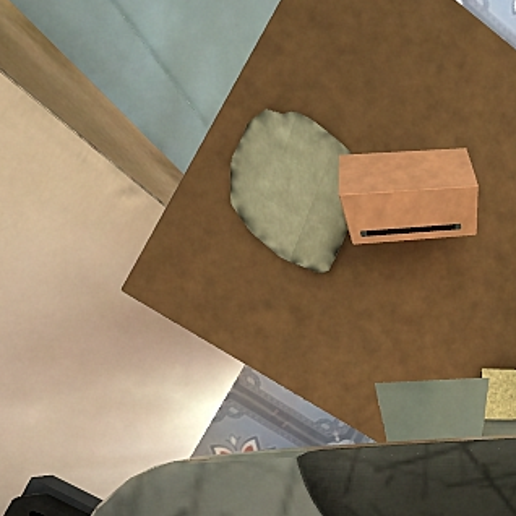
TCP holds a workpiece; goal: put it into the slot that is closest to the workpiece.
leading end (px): (432, 381)
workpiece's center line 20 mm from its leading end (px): (433, 410)
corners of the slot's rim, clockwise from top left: (366, 231), (455, 224), (455, 229), (367, 236)
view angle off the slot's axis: 29°
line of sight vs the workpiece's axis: 46°
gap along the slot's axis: 137.3 mm
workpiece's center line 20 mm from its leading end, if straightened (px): (436, 411)
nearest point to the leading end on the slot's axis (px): (433, 380)
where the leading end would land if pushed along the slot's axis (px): (411, 231)

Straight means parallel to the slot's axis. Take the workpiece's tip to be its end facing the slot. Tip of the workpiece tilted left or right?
Right

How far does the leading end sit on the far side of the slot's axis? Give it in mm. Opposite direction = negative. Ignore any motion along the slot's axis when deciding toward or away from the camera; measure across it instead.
0.6

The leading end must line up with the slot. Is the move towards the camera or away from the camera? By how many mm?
0.6 mm towards

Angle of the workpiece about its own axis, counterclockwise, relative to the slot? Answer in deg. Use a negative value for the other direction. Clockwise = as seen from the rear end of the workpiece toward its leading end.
0
